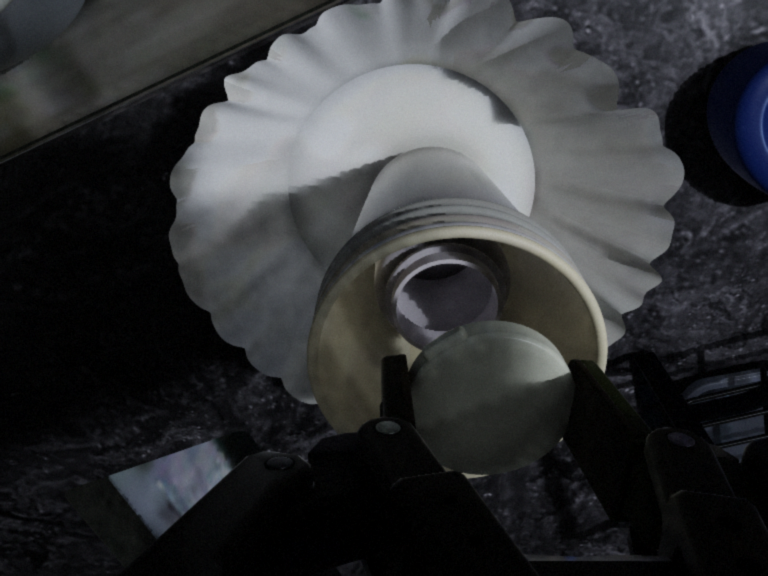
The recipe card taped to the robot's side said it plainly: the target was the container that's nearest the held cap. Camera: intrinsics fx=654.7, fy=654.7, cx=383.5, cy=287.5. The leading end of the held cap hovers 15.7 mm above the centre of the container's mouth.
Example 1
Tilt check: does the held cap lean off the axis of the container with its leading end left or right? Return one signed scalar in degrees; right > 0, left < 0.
-3
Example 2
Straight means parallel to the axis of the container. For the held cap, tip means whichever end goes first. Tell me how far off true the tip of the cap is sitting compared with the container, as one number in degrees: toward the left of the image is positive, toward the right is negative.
3°
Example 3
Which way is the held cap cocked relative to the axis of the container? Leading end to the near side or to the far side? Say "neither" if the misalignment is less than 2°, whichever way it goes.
neither
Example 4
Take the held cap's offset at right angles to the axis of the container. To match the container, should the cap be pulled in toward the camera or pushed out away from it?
Pushed out
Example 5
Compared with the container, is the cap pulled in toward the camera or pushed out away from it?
Pulled in
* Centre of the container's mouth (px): [456, 366]
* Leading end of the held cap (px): [486, 392]
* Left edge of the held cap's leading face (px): [405, 406]
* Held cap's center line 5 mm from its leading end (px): [489, 403]
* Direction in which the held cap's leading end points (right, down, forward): [-0.02, -0.44, 0.90]
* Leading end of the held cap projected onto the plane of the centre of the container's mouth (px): [479, 359]
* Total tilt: 3°
